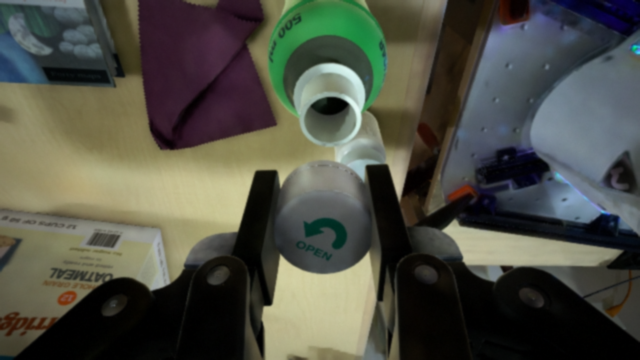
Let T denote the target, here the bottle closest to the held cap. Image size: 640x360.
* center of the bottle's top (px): (330, 121)
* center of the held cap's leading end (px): (323, 200)
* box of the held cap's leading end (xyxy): [279, 159, 367, 237]
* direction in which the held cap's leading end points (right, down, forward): [0.01, -0.42, 0.91]
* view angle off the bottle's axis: 29 degrees
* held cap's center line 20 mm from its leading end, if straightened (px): (324, 247)
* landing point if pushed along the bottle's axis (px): (322, 145)

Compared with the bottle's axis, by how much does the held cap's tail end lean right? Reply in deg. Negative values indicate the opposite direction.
0

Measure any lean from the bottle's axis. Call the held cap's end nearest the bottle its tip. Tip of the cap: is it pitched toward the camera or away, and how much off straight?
Away, 15°

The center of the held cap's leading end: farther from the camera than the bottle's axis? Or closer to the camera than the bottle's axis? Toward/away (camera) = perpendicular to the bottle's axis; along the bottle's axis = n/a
farther

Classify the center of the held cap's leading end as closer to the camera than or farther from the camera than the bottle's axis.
farther

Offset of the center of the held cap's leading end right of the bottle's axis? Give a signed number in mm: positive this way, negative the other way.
-3.5

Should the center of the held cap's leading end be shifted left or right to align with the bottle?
right
